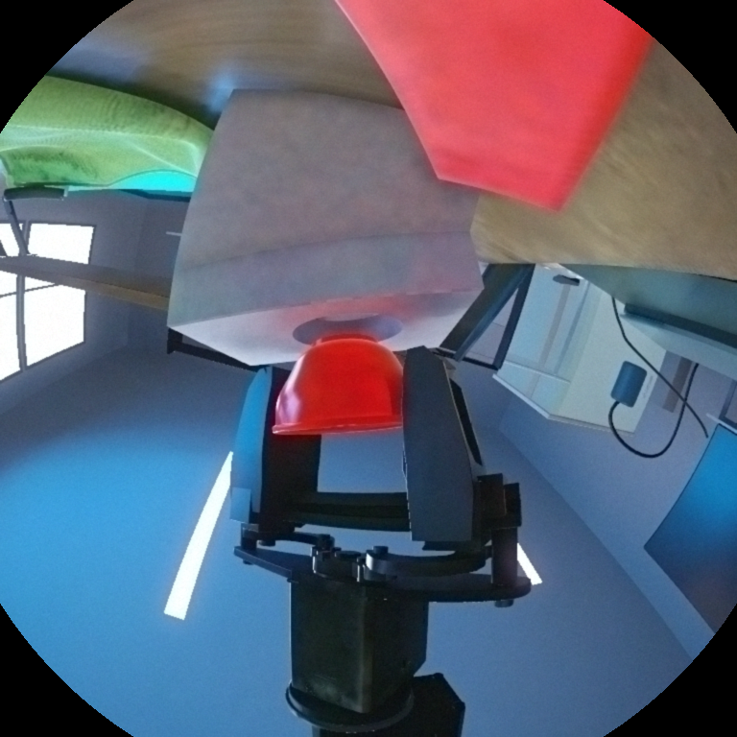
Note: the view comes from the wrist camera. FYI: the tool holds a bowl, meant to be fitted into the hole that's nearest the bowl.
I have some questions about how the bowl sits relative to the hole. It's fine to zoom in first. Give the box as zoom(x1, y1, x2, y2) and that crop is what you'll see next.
zoom(190, 220, 450, 480)
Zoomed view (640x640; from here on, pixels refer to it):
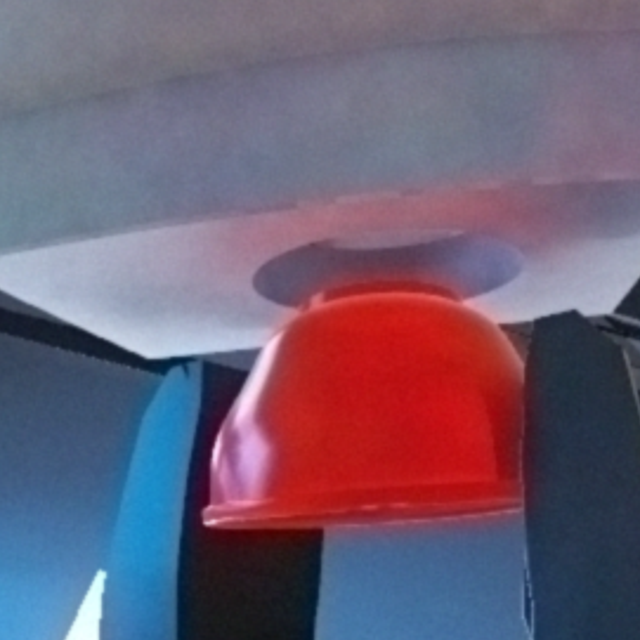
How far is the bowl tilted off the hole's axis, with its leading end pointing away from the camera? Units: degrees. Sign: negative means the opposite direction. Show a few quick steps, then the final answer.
If it were straight, the bowl would be seen about 75° from end-on
It's seen about 72° from end-on
Its back end leans 75 - 72 = 3° nearer to the camera, so its leading end points further from the camera
Answer: +3
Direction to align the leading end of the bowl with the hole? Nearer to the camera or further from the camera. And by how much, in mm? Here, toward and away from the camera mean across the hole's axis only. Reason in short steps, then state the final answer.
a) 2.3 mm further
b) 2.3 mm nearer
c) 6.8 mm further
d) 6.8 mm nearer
Leading end at (380, 310), hole at (389, 278)
Gap along the axis ≈ 6.4 mm
Pushed straight in, it lands at (377, 264)
Its miss has a component of 14.9 px nearer to the camera
Scale that way ≈ 2.18 px/mm
Offset = 14.9 / 2.18 = 6.8 mm
Answer: c
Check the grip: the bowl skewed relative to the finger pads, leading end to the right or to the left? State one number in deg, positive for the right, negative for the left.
+1
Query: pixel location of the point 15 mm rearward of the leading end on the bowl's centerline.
(388, 423)
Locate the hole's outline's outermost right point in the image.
(523, 268)
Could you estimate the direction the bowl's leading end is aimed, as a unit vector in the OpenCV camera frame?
[-0.08, -0.97, 0.24]
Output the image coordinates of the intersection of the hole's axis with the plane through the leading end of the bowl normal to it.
(392, 321)
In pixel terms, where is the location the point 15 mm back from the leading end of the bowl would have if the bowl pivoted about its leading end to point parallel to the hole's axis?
(389, 423)
